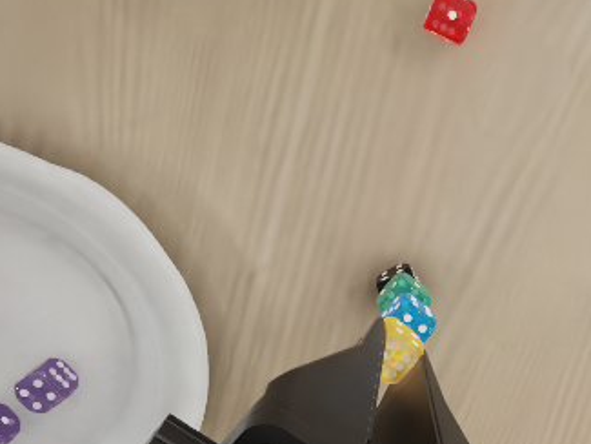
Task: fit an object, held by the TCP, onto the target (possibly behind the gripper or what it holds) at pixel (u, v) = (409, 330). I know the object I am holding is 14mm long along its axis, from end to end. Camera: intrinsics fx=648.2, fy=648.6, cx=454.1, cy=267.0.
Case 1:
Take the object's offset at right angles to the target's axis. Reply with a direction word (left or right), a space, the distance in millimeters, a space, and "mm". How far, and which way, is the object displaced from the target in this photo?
left 5.9 mm
